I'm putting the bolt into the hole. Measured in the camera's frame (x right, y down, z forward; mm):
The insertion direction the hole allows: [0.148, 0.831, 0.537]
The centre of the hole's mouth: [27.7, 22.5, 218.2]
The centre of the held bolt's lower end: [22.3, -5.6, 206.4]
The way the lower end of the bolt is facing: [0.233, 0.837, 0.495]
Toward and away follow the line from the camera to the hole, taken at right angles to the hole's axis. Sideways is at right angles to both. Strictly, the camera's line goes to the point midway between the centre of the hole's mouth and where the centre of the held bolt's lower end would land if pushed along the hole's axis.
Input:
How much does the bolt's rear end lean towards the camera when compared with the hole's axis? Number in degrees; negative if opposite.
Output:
-2.0
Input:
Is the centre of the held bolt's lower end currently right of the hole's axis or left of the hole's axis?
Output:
left
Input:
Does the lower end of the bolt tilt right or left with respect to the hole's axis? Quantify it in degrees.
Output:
right, 5.0 degrees
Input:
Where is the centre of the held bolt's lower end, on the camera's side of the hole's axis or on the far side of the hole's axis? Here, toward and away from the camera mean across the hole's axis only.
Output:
far side
